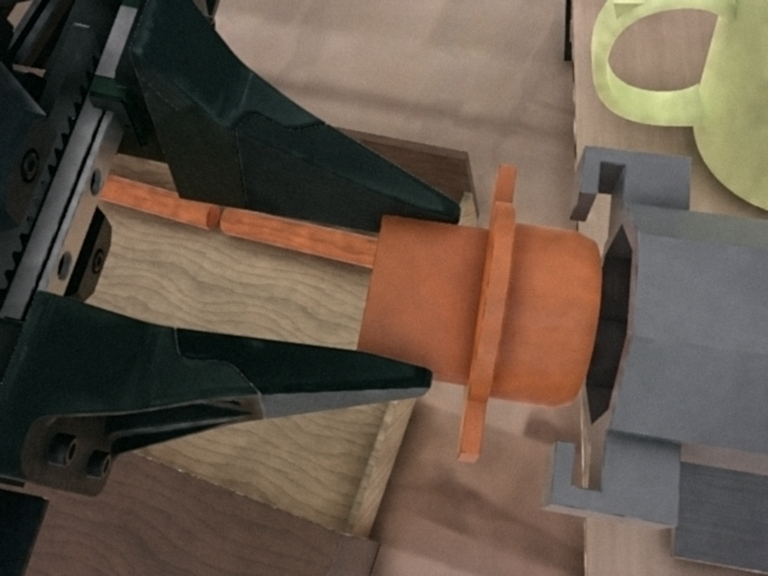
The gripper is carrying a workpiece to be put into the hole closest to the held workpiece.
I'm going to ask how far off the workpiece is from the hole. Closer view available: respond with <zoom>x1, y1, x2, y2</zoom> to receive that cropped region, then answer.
<zoom>260, 70, 690, 500</zoom>
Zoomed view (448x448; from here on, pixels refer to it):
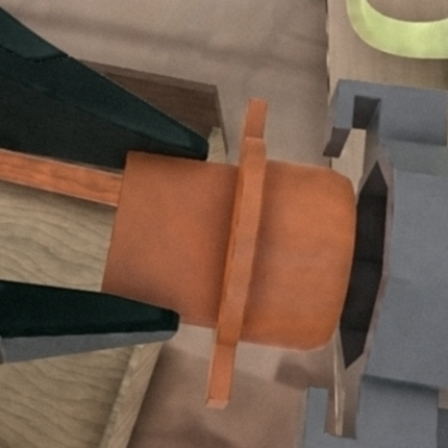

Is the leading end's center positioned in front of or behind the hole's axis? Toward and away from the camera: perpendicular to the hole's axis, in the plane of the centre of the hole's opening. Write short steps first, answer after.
Leading end at (333, 262), hole at (361, 265)
Gap along the axis ≈ 5.2 mm
Pushed straight in, it lands at (359, 266)
Its miss has a component of 1.7 px away from the viewer
Scale that way ≈ 0.89 px/mm
Offset = 1.7 / 0.89 = 1.9 mm
Answer: behind

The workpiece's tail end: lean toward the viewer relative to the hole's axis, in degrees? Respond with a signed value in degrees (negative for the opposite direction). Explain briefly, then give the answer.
If it were straight, the workpiece would be seen about 82° from end-on
It's seen about 80° from end-on
Its tail end leans 82 - 80 = 2° toward the viewer, so its leading end points away from the viewer
Answer: 2

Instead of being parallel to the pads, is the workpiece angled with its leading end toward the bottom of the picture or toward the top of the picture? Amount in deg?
0°

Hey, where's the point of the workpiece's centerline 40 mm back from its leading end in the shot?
(142, 233)

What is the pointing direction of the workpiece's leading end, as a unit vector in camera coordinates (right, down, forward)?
[0.98, 0.15, -0.09]

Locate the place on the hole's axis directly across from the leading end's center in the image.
(335, 262)

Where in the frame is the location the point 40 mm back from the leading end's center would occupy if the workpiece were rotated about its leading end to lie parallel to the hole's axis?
(143, 235)
